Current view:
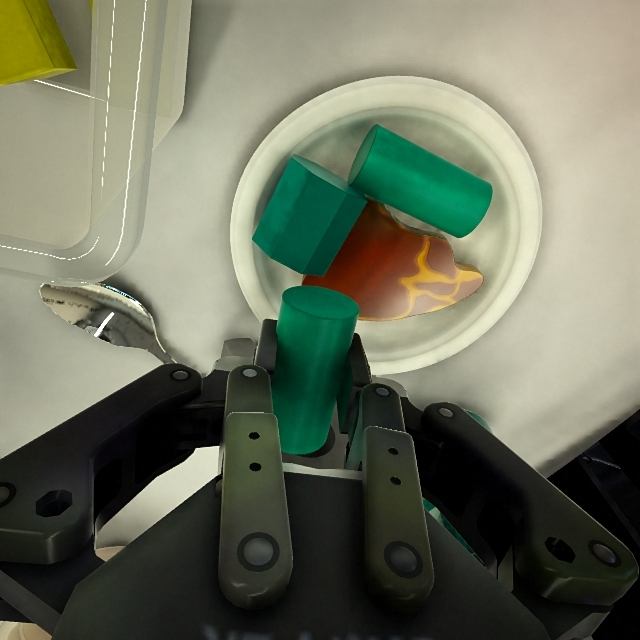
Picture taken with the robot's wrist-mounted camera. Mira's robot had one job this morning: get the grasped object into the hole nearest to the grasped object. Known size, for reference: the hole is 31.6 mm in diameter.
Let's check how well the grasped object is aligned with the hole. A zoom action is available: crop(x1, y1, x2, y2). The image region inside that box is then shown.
crop(90, 210, 440, 560)
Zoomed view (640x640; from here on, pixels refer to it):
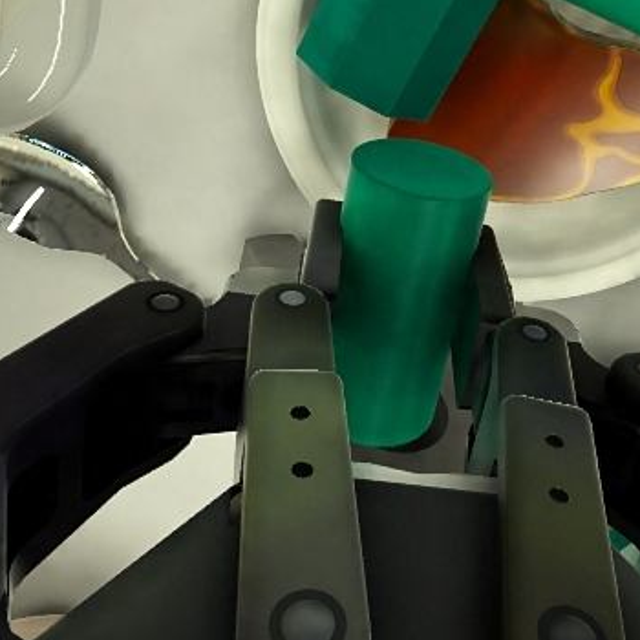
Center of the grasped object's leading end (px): [372, 403]
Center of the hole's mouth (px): [390, 403]
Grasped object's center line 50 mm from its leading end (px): [413, 208]
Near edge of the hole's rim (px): [375, 447]
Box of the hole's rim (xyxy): [330, 360, 448, 452]
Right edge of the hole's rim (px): [448, 425]
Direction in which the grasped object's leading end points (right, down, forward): [-0.19, 0.89, 0.42]
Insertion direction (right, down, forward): [-0.28, 0.84, 0.47]
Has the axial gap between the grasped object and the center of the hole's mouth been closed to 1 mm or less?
No
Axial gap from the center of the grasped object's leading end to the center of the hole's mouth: 16 mm
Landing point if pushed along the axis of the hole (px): [355, 451]
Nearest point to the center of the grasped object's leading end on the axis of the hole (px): [407, 358]
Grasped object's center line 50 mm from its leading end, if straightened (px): [436, 221]
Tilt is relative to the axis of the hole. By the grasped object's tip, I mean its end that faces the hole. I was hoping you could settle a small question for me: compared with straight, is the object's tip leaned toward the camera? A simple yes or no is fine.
Yes
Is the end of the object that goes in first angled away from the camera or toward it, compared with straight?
toward
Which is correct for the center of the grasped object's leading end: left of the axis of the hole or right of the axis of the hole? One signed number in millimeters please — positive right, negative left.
-4
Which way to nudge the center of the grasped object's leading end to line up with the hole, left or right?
Right
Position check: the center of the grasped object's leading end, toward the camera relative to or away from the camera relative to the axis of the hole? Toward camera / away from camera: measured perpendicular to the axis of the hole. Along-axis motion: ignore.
Toward
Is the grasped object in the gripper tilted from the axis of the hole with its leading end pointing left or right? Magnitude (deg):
Right, 6°
